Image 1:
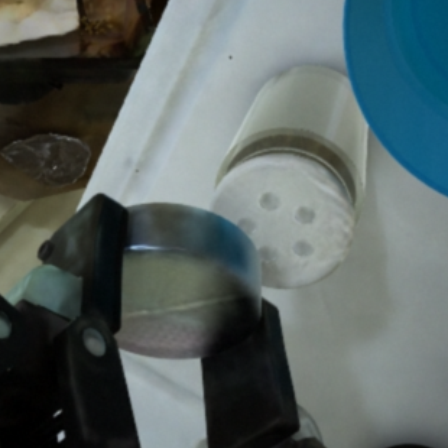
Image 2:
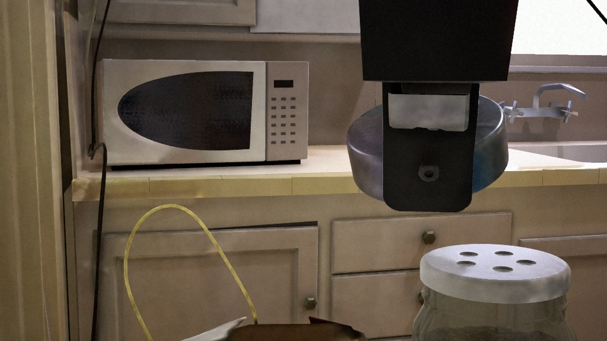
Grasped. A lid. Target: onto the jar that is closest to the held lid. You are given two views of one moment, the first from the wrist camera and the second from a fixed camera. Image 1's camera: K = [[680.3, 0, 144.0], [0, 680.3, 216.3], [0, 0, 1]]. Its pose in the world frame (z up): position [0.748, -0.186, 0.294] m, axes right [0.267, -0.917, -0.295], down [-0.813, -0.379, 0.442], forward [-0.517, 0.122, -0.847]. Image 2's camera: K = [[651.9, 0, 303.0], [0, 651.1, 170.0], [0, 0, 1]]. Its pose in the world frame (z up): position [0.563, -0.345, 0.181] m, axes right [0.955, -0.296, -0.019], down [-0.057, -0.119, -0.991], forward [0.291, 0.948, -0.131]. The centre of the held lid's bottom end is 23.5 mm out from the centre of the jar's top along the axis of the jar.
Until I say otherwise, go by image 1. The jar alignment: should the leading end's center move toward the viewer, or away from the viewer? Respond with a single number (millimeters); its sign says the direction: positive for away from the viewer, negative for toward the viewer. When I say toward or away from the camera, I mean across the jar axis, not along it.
-7.4
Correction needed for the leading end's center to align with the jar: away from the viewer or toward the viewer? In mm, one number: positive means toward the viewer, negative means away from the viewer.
7.4
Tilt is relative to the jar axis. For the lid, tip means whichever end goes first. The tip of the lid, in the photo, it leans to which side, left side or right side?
left
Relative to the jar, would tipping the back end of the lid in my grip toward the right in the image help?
No
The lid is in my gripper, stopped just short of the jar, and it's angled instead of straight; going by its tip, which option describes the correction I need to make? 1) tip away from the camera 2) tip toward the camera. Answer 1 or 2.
1
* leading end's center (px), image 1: x=169, y=263
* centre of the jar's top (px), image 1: x=277, y=229
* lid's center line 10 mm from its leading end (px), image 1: x=165, y=296
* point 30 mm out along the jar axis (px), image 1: x=260, y=289
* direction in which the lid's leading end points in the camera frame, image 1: [0.11, -0.74, 0.66]
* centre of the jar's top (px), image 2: x=493, y=260
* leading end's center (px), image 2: x=429, y=165
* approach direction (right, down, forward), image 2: [0.02, 0.99, 0.13]
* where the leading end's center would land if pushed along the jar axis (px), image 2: x=428, y=244
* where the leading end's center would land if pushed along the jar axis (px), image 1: x=191, y=220
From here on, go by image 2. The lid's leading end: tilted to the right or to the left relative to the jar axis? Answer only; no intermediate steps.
right
